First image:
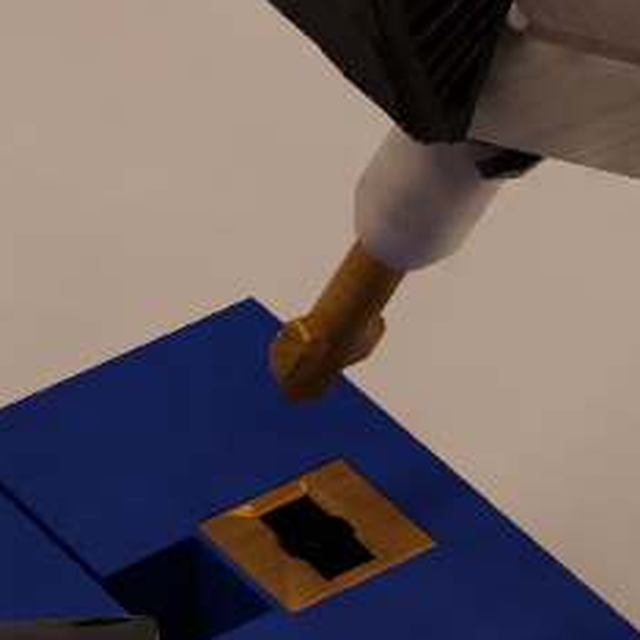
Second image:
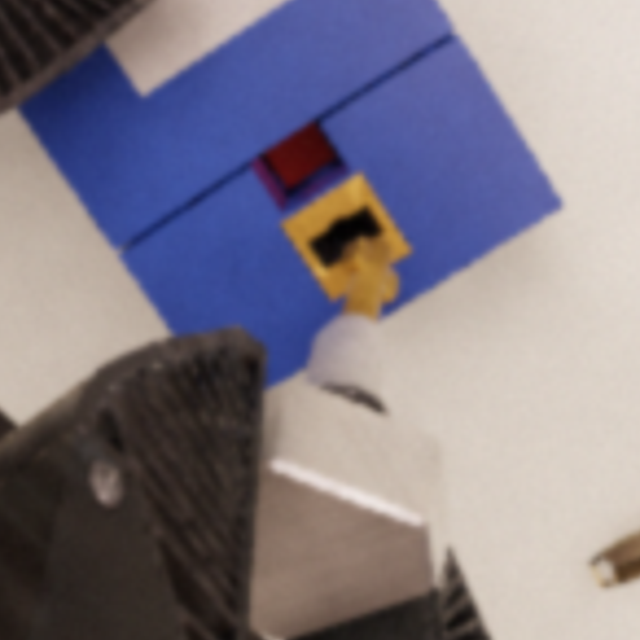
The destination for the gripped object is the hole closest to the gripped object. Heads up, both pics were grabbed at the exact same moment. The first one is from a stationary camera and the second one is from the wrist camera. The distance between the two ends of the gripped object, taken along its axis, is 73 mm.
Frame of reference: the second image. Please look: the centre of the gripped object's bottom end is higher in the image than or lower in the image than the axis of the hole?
Higher

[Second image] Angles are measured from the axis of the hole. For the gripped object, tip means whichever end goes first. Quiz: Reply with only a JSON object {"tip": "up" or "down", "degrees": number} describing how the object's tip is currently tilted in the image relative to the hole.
{"tip": "up", "degrees": 27}

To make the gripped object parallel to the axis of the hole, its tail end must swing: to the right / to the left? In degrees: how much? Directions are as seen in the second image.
10° right
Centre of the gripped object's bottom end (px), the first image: (293, 392)
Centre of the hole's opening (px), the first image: (316, 533)
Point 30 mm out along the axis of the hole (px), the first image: (297, 296)
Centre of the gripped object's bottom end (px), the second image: (377, 242)
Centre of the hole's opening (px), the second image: (346, 237)
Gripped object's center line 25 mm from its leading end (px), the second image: (355, 334)
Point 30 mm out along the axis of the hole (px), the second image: (348, 266)
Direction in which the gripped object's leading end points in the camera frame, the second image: [0.17, -0.70, 0.69]
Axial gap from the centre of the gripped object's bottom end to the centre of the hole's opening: 14.1 mm
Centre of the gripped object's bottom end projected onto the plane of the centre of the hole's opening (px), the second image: (374, 230)
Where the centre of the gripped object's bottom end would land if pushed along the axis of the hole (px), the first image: (301, 501)

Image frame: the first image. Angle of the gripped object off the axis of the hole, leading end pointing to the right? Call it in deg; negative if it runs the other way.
-26

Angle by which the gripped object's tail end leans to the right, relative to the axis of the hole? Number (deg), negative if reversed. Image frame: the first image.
26

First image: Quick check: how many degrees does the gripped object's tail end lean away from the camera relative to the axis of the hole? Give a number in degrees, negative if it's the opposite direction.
-12
